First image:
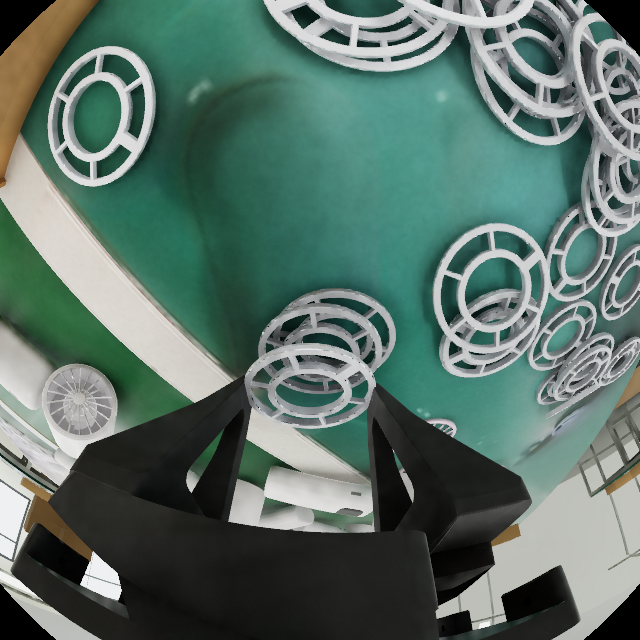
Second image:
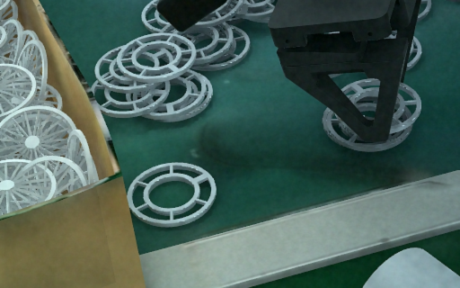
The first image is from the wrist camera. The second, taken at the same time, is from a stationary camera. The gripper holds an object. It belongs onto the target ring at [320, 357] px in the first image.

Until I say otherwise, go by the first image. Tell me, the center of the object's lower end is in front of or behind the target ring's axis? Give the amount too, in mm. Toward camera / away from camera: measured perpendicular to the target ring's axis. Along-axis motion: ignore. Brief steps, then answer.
The first image: leading end at (309, 387), target ring at (320, 357)
The second image: leading end at (376, 109), target ring at (369, 119)
Let g be the gap along the axis, d the offset away from the first image's camera, and s the offset to the right in the first image
s ≈ -4.0 mm
In the first image it looks 12.2 mm out along the axis: 0.73 g + 0.69 d + 0.02 s = 12.2
In the second image it looks 4.4 mm across the axis (right is positive): 0.99 d + 0.17 s = 4.4
Solving: g = 12.0 mm, d = 5.1 mm
Final answer: behind, 5.1 mm

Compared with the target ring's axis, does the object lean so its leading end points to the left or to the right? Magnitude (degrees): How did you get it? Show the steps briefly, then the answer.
Leading end at (309, 387)
10 mm back along its center line: (309, 408)
If it were straight, that would be at (309, 408)
The difference has a component of 0.6 px to the right
At about 2.62 px/mm, that's 0.6 / 2.62 = 0.2 mm
Its tail end leans asin(0.2 / 10) = 1° that way, so its leading end points to the left
Final answer: left, 1°
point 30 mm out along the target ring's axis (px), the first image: (319, 419)
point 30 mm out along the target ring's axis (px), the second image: (369, 80)
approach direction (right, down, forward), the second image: [0.08, 0.76, 0.64]
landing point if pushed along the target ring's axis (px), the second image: (376, 124)
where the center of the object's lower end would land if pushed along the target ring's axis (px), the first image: (310, 365)
